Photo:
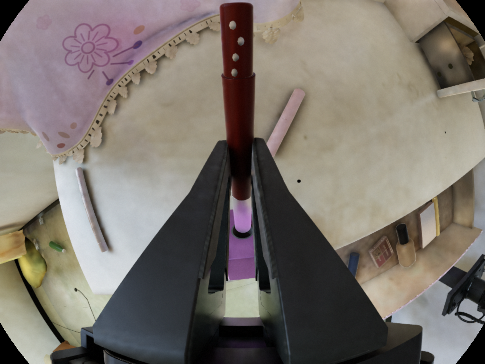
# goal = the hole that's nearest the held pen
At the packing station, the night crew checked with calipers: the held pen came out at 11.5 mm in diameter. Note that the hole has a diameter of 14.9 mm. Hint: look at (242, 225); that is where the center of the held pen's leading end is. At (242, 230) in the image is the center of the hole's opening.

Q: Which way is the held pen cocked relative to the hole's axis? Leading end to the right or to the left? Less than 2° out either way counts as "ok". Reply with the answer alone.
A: ok
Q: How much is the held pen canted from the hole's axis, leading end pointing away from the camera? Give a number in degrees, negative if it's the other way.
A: 15
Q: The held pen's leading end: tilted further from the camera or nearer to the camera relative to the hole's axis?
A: Further
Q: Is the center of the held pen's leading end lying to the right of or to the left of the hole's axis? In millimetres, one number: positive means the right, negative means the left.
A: 0.4
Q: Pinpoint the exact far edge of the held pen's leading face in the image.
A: (242, 219)
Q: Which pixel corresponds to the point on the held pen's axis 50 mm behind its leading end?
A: (241, 181)
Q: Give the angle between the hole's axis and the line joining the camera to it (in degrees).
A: 40°
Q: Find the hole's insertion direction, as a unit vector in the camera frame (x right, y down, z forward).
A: [0.04, 0.82, 0.58]
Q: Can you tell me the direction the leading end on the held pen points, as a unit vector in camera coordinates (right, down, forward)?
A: [0.02, 0.64, 0.77]
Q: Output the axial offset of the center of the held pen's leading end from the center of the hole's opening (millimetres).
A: 5.1 mm
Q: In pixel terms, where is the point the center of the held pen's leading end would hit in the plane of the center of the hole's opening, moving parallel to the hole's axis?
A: (243, 230)
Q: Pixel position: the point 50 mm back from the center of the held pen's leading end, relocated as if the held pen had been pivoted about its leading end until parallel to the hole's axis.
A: (239, 165)
